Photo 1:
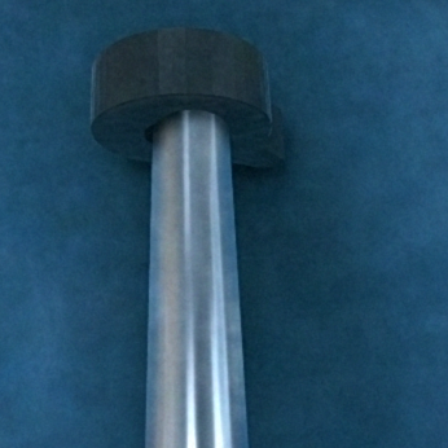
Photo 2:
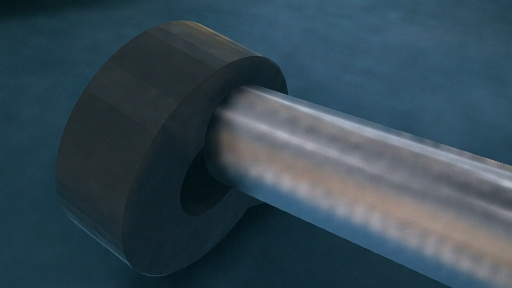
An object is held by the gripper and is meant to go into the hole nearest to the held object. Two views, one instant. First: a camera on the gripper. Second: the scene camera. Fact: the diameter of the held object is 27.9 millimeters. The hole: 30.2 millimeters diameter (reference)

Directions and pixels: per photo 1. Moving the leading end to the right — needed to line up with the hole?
no

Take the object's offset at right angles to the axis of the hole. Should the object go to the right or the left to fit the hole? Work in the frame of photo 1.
It should go to the left.

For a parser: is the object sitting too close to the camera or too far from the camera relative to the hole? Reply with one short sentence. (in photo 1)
It is too close to the camera.

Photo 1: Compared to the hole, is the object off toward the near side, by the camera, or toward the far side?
Toward the near side, 16.1 mm.

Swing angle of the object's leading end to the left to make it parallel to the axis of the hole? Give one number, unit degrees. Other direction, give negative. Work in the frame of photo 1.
0.7

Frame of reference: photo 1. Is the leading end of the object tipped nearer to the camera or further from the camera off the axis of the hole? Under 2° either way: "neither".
further
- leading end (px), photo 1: (190,132)
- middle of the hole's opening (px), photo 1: (181,134)
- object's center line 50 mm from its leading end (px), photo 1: (193,259)
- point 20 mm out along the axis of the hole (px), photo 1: (182,182)
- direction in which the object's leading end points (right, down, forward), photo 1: [-0.02, -0.84, 0.54]
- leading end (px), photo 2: (239,133)
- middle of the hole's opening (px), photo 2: (216,171)
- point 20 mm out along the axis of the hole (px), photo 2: (270,205)
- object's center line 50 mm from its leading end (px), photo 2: (404,197)
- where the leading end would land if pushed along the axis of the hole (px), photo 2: (223,124)
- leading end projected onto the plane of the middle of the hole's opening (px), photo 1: (190,117)
